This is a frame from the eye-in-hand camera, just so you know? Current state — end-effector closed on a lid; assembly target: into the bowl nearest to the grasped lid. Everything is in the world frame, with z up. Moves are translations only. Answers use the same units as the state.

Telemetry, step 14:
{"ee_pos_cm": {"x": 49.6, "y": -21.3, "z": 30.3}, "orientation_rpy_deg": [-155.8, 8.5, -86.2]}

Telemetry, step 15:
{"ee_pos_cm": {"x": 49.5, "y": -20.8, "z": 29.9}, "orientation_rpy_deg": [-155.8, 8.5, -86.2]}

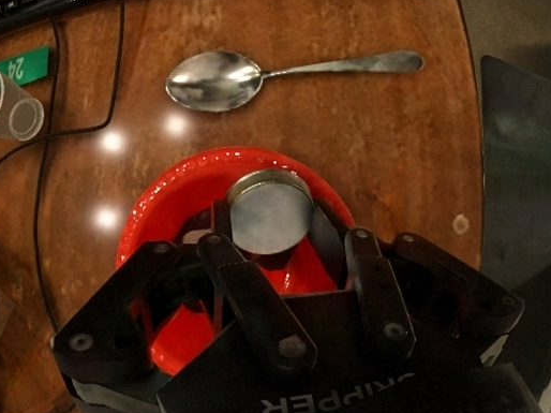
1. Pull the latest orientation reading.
[-155.8, 8.5, -86.2]
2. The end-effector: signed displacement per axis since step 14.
{"x": -0.1, "y": 0.5, "z": -0.4}
